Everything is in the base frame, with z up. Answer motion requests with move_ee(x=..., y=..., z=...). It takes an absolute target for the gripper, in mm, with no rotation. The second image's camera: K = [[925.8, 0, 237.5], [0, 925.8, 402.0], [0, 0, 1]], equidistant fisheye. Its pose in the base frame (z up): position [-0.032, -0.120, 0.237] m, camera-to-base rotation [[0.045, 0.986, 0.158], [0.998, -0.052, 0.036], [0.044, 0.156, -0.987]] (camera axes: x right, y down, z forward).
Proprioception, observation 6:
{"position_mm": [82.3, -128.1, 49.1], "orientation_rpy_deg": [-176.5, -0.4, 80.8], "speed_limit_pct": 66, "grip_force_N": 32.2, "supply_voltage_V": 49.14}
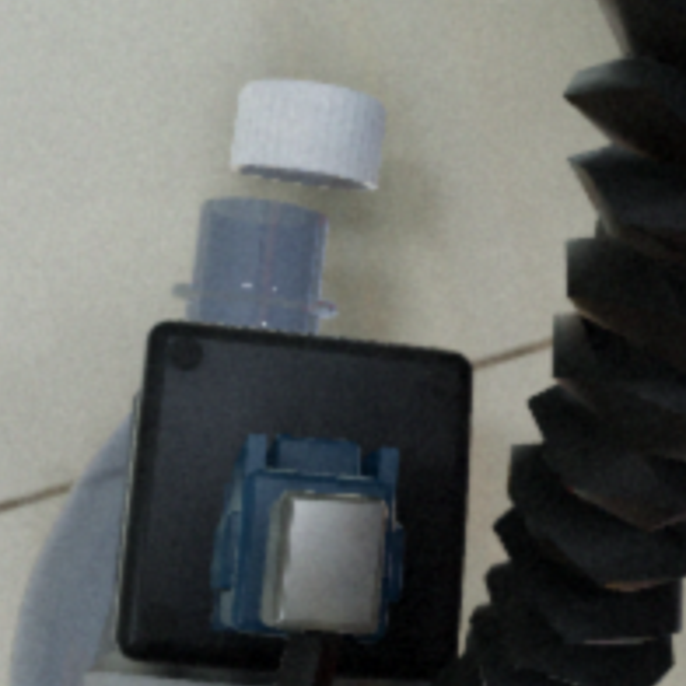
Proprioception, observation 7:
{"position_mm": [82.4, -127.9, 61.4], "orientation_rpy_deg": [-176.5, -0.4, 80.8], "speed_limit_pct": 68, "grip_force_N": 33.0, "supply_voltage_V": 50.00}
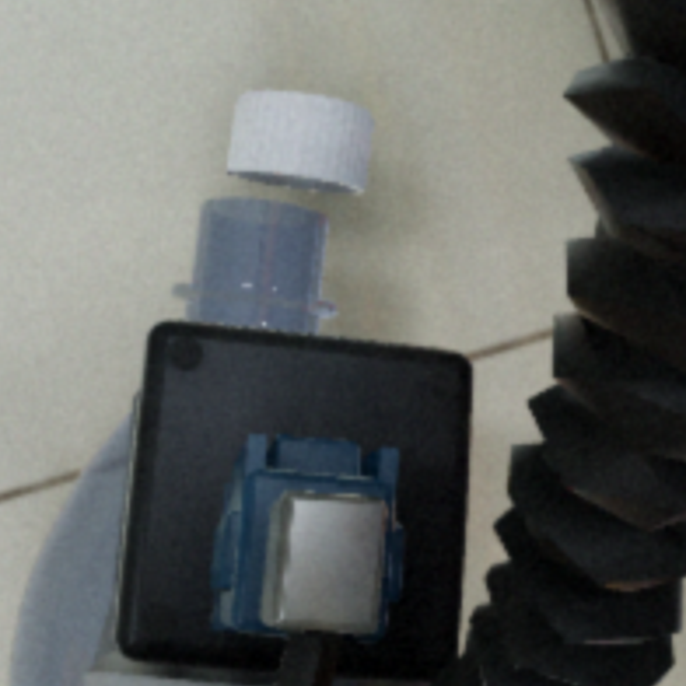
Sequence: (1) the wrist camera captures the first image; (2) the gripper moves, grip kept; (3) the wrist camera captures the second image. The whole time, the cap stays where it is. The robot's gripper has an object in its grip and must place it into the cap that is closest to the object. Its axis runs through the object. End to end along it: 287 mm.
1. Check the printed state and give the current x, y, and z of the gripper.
[82.4, -127.9, 61.4]

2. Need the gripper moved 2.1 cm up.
move_ee(x=82.4, y=-127.9, z=82.4)

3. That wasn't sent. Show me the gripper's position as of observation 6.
[82.3, -128.1, 49.1]

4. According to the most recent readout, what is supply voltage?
50.00 V
